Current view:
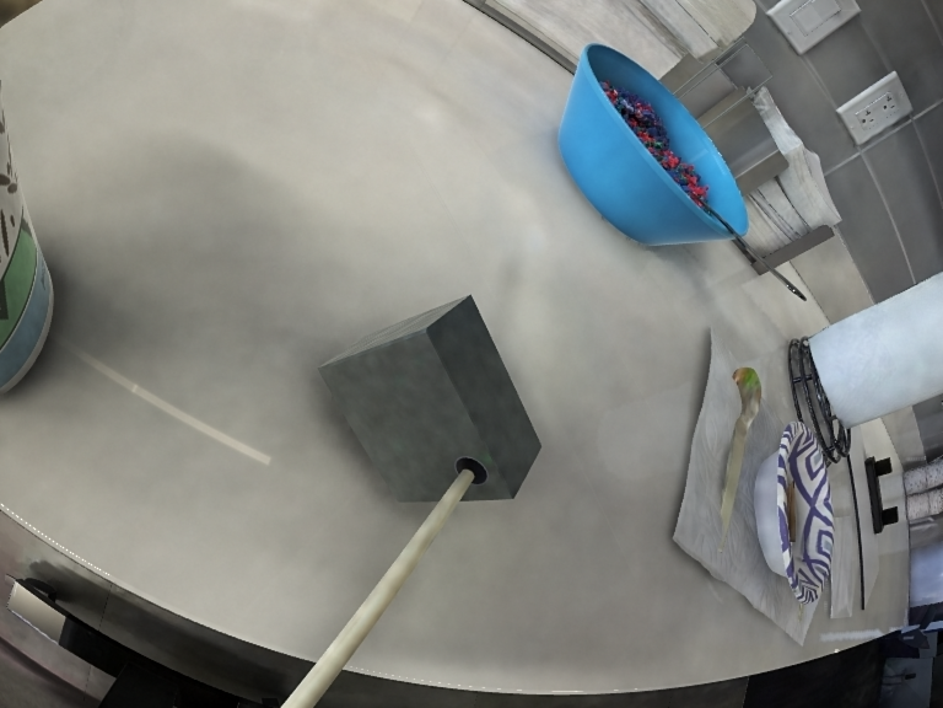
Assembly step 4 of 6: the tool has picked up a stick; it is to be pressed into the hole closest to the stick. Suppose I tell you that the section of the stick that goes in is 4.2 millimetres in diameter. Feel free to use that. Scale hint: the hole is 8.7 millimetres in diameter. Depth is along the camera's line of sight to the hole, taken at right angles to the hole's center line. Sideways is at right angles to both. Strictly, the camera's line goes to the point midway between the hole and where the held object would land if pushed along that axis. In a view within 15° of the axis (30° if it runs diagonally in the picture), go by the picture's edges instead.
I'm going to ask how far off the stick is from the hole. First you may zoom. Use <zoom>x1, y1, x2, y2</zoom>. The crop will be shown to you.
<zoom>400, 430, 530, 560</zoom>
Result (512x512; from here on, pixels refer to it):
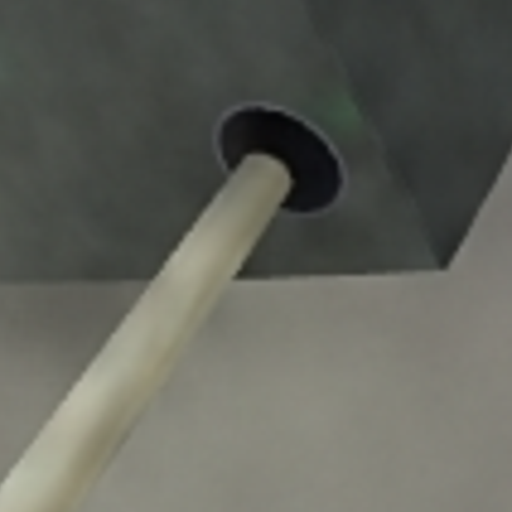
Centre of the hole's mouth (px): x=279, y=161
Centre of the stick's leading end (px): x=272, y=165
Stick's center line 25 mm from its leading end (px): x=58, y=472
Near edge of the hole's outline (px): x=305, y=124
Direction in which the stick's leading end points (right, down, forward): [0.49, -0.57, 0.66]

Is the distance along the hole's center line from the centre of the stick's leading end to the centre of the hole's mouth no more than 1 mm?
Yes
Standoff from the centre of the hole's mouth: 1 mm
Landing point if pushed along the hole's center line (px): x=277, y=159

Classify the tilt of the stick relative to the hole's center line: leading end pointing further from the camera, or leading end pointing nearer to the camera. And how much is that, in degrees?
Nearer, 11.3°

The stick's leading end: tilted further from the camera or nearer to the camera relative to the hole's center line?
Nearer

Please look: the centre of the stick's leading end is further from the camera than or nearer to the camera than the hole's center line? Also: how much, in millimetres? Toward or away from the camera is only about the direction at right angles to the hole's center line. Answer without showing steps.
0 mm
